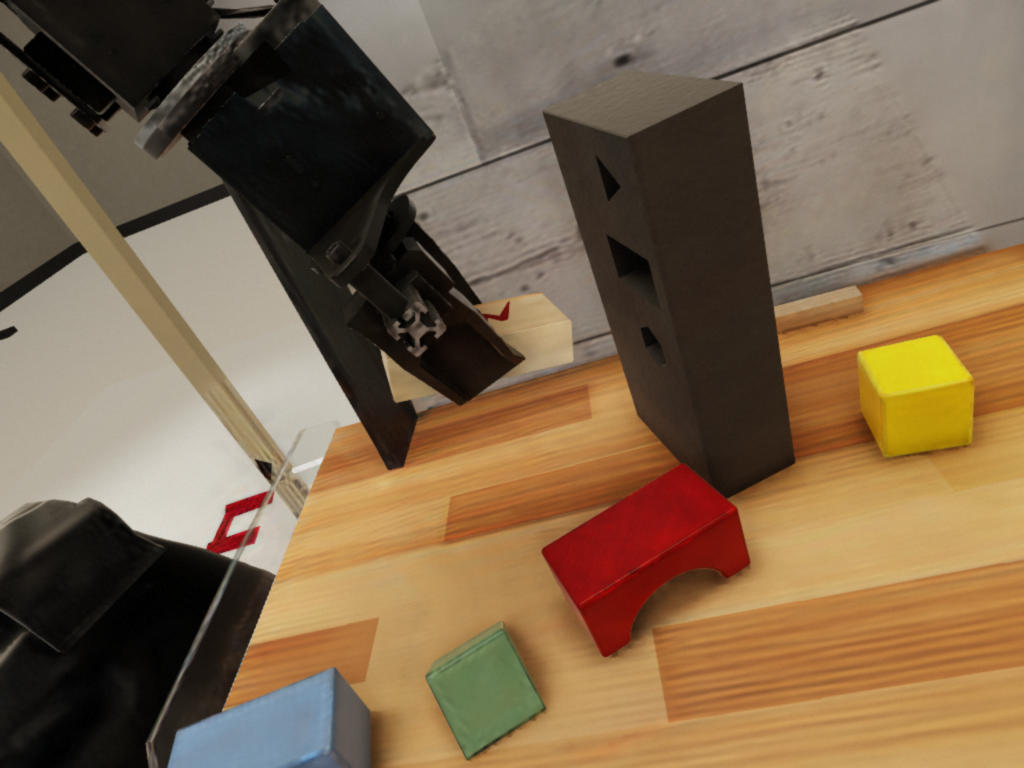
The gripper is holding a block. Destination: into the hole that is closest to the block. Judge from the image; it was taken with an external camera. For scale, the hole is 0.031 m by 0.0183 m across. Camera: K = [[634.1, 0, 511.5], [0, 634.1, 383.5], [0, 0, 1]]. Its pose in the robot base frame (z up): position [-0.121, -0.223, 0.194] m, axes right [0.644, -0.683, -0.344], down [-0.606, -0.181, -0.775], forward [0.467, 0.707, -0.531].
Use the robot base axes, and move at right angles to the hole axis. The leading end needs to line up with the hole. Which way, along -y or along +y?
-y
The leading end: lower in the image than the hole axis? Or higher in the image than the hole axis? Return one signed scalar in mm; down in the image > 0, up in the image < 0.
5
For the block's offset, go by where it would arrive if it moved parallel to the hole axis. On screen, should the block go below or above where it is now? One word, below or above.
above
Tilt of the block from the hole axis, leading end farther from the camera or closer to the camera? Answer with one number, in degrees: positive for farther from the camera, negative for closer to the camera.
8
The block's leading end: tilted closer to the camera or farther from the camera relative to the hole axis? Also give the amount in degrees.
farther, 8°
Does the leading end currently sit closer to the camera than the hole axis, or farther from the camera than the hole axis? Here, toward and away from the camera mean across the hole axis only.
farther
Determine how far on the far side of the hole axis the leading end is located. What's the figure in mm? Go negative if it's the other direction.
8
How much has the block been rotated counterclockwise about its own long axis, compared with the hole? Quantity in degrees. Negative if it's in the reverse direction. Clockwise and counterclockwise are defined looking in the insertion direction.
1
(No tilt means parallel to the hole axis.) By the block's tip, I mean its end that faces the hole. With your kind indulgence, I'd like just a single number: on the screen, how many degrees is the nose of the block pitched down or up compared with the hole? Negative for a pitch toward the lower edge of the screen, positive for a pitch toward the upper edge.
-14°
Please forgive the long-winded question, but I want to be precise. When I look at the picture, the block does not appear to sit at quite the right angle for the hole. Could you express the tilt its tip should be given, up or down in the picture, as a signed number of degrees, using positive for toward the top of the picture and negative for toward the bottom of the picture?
+14°
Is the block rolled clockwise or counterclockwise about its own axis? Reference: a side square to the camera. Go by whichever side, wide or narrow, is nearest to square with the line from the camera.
clockwise
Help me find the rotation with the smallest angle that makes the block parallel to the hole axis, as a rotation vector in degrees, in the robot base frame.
[-8, -15, 0]
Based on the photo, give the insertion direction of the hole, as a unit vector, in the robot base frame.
[0.88, -0.48, 0.00]
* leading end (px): [557, 325]
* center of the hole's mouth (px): [632, 270]
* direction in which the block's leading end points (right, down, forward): [0.95, -0.21, 0.22]
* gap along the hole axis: 29 mm
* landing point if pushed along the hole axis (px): [633, 288]
